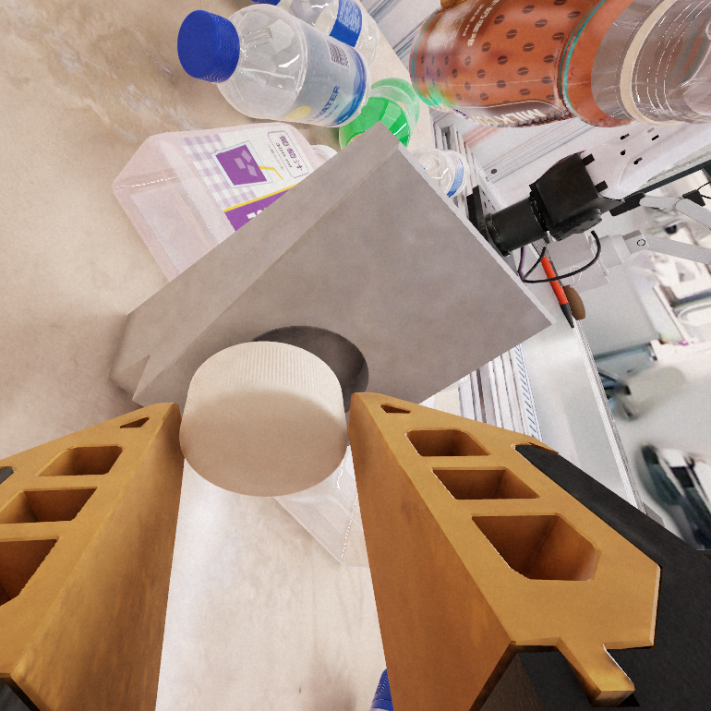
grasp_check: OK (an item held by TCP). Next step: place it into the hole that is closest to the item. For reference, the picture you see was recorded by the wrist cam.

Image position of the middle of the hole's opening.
(299, 380)
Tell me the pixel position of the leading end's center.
(265, 402)
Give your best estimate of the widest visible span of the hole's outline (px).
138
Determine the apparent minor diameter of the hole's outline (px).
100
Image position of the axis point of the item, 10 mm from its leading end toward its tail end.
(263, 435)
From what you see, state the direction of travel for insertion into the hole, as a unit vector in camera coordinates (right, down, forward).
[0.03, -0.58, 0.81]
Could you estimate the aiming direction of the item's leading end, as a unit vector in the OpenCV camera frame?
[0.02, -0.55, 0.84]
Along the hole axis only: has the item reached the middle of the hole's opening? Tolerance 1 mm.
No
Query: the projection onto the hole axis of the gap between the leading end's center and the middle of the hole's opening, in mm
12
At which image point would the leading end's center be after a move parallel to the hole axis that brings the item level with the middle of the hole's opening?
(267, 366)
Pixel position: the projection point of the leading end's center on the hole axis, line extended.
(300, 416)
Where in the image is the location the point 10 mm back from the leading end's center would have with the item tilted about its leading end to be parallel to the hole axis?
(263, 436)
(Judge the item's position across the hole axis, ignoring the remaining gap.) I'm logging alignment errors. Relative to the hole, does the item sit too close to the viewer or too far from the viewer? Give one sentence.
It sits too close to the viewer.
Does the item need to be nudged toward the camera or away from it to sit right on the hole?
Away from it
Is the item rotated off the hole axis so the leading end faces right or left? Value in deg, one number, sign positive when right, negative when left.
-1
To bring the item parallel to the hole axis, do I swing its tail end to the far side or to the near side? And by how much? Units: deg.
2° to the far side
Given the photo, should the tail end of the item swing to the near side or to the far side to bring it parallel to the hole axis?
Far side
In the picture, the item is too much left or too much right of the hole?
Too much left
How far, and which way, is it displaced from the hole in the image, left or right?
8 mm left
